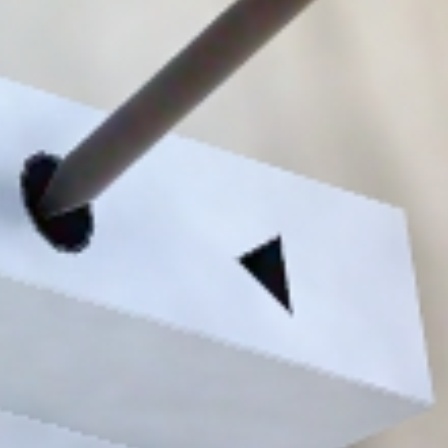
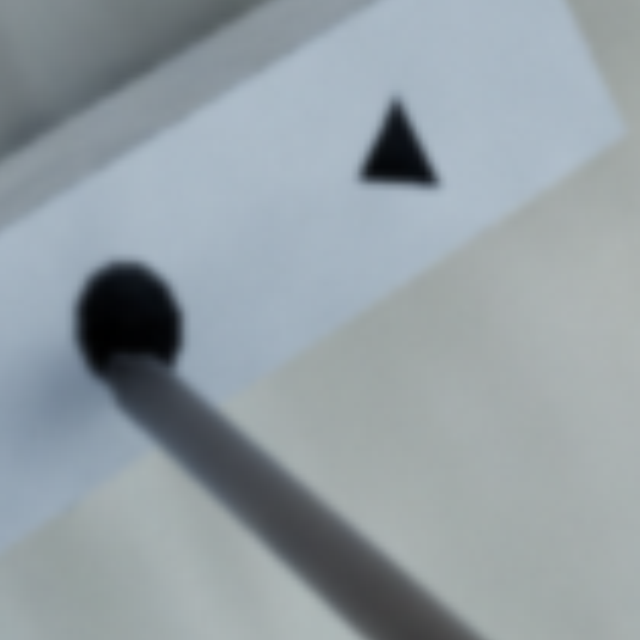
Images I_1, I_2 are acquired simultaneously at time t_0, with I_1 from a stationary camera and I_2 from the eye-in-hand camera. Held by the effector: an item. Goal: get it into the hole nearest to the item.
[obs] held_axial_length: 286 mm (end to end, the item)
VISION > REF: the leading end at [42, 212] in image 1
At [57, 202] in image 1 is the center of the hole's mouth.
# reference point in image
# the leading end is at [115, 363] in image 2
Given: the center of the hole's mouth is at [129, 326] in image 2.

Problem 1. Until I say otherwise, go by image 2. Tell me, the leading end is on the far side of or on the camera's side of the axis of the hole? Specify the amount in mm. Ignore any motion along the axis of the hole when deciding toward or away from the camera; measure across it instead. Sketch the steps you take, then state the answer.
Image 2: leading end at [115, 363], hole at [129, 326]
Image 1: leading end at [42, 212], hole at [57, 202]
Let g be the gap along the axis, d the offset away from image 2's camera, and s the offset downward in image 2
s ≈ 2.7 mm
In image 2 it looks -1.5 mm out along the axis: 0.58 g + 0.82 d - 0.01 s = -1.5
In image 1 it looks -1.6 mm out along the axis: 0.82 g + 0.38 d - 0.44 s = -1.6
Solving: g = 0.5 mm, d = -2.1 mm
So: camera's side, 2.1 mm
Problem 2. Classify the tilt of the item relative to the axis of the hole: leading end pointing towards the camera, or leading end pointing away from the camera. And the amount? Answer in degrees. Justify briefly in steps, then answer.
Leading end at [115, 363]
50 mm back along its center line: [288, 518]
If it were straight, that would be at [538, 310]
The difference has a component of 228.6 px towards the camera
At about 11.82 px/mm, that's 228.6 / 11.82 = 19.3 mm
Its tail end leans asin(19.3 / 50) = 23° that way, so its leading end points away from the camera
So: away, 23 deg
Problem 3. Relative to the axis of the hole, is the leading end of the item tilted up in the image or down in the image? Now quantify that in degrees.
up, 13 deg
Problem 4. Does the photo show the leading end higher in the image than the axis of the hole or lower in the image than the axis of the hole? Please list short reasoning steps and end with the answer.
Leading end at [115, 363], hole at [129, 326]
Gap along the axis ≈ 0.4 mm
Pushed straight in, it lands at [113, 363]
Its miss has a component of 34.5 px down in the image
Scale that way ≈ 12.83 px/mm
Offset = 34.5 / 12.83 = 2.7 mm
So: lower
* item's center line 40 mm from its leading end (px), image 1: [204, 65]
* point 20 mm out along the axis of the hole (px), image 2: [283, 305]
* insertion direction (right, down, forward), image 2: [-0.46, 0.19, 0.87]
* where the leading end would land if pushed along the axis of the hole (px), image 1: [39, 213]
